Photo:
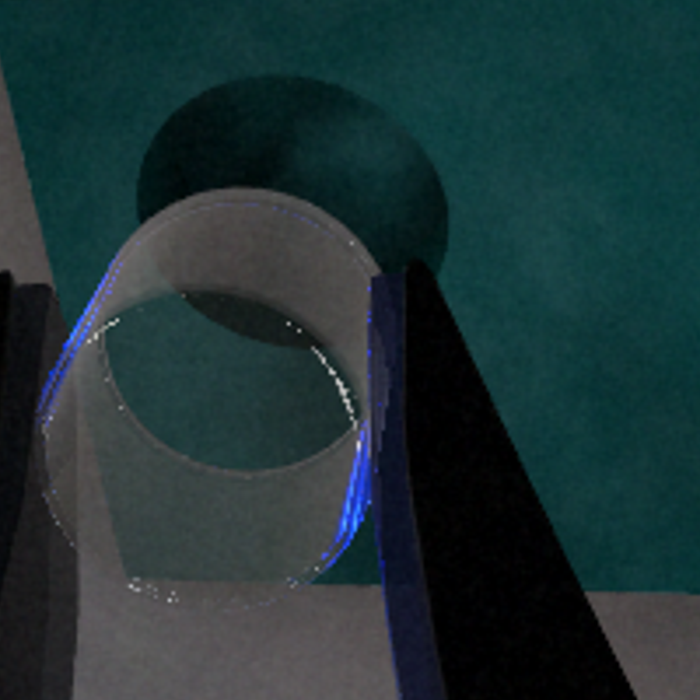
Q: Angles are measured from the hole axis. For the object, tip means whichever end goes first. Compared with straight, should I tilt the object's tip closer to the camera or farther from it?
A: Closer to the camera.

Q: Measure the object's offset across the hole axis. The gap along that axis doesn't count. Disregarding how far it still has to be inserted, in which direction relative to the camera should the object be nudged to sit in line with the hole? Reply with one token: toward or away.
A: toward

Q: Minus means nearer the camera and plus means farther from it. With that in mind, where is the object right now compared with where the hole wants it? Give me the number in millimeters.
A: +6 mm

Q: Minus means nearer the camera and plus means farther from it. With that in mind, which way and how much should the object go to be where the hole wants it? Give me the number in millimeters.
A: -6 mm
